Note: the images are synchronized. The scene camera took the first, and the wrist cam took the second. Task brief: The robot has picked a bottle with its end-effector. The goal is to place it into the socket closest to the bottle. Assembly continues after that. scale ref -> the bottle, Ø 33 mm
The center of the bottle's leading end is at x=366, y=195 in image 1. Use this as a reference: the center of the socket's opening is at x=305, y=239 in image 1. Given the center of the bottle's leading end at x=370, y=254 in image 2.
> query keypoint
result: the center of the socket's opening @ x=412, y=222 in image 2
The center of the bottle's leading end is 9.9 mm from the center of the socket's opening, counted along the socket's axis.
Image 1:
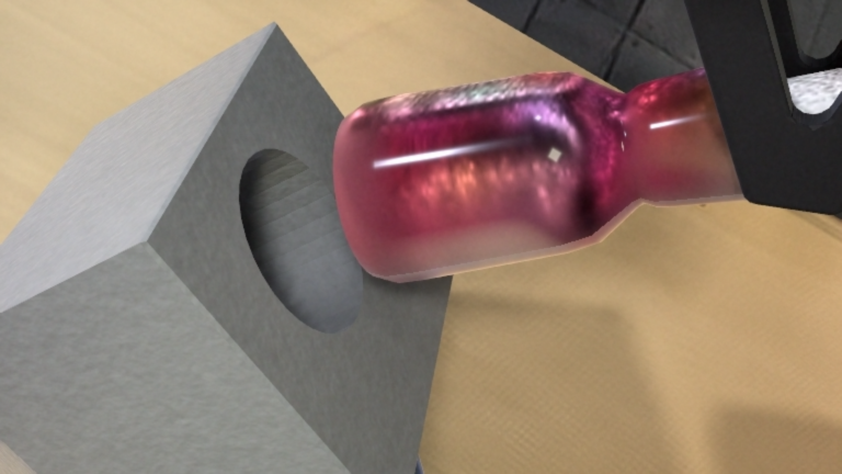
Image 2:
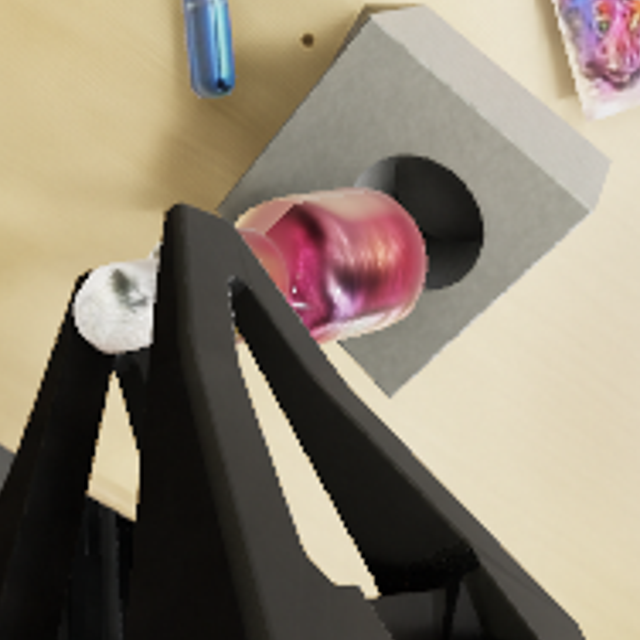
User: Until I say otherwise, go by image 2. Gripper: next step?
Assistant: Tilt the bottle's rear end 9° right and 11° down in the image, pivoting on its leading end. Move the bottle 7.4 mm right and 6.6 mm up in the image. Then push it straight in.
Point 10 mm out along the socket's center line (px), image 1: x=350, y=218
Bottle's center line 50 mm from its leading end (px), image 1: x=642, y=147
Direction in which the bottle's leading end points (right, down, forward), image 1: [-0.93, 0.15, 0.34]
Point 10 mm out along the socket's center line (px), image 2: x=400, y=234
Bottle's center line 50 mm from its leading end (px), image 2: x=249, y=279
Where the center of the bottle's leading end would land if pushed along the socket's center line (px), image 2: x=384, y=242
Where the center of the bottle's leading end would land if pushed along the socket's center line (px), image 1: x=322, y=216
